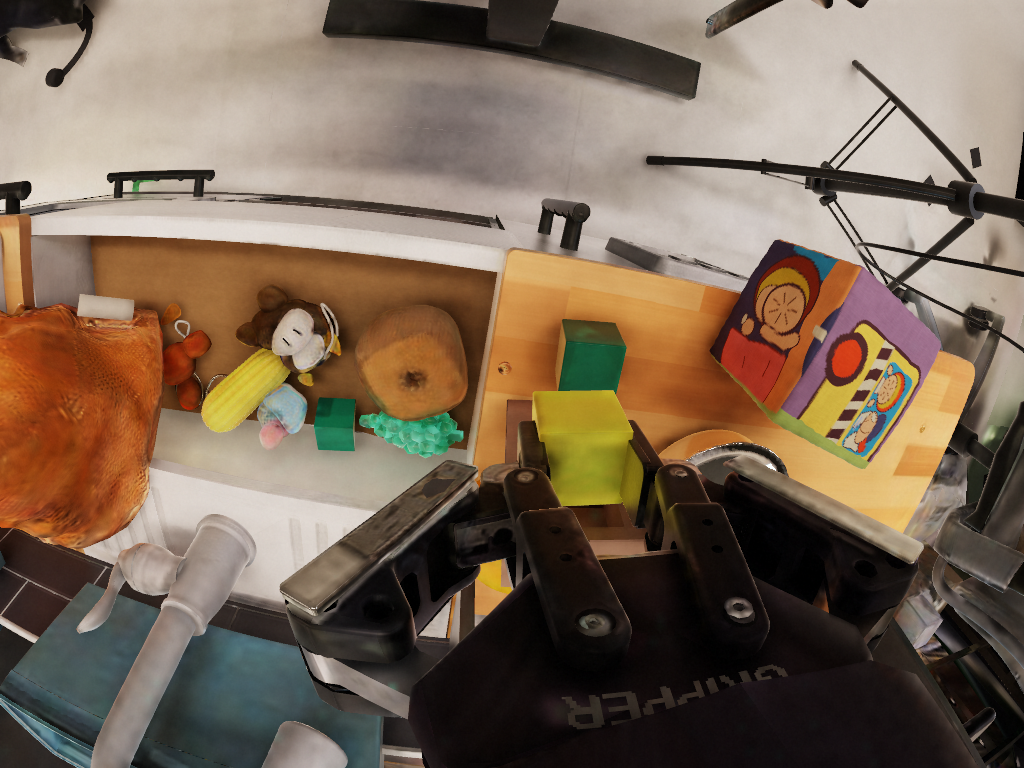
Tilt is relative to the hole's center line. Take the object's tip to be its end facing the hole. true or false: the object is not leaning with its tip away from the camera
false
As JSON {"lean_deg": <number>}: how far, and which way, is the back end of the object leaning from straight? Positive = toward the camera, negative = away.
{"lean_deg": 4}
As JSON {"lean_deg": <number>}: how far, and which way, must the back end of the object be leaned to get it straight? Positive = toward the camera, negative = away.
{"lean_deg": -4}
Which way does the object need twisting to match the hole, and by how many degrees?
Clockwise, 2°
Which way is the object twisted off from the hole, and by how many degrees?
Counterclockwise, 2°
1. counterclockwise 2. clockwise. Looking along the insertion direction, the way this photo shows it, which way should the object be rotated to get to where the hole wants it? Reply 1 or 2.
2
